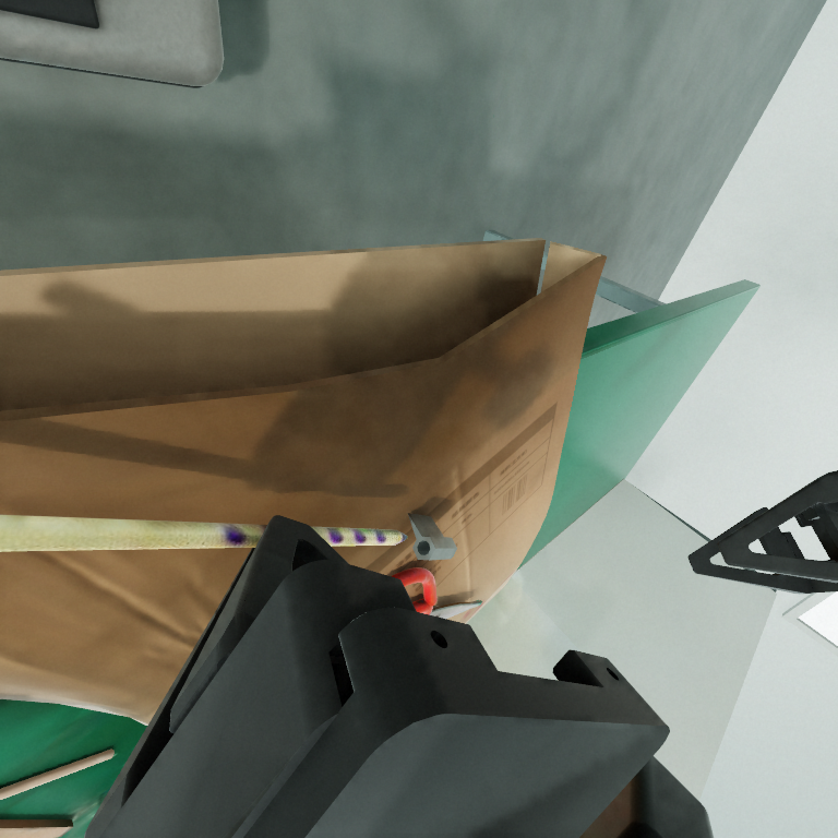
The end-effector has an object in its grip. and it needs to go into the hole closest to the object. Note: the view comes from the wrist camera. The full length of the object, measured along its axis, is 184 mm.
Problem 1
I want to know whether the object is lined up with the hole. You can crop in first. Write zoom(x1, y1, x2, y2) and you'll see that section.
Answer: zoom(350, 460, 460, 570)
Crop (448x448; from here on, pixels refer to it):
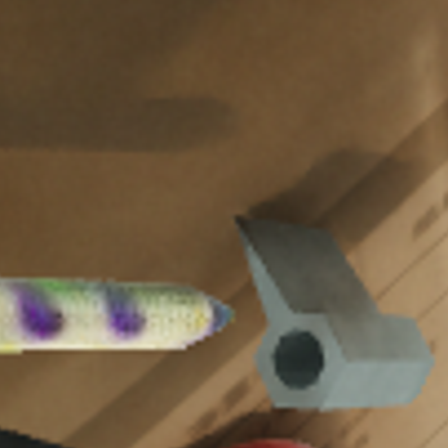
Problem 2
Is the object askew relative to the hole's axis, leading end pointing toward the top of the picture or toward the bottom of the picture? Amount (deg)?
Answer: 1 degree up
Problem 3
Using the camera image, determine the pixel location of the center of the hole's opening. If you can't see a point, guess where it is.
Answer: (298, 359)
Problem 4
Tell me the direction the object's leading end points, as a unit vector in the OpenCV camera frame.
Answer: [0.51, 0.24, 0.83]
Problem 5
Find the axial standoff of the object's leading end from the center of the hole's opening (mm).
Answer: 28
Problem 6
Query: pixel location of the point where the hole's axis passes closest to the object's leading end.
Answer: (197, 359)
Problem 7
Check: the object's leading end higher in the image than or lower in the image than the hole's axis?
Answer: Higher
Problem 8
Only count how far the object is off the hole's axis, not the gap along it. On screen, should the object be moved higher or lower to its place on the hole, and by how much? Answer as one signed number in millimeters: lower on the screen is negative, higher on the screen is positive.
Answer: -5 mm
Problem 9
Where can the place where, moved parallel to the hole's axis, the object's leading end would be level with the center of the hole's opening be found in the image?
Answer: (327, 320)
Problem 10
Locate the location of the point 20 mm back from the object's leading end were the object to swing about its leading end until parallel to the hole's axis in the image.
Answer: (145, 312)
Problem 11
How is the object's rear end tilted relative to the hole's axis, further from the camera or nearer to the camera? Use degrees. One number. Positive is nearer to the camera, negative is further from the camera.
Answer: -3
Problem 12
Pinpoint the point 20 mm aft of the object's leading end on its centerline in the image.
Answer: (137, 315)
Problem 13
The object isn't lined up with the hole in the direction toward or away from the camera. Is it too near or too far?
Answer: Too near
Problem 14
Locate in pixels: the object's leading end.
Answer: (229, 316)
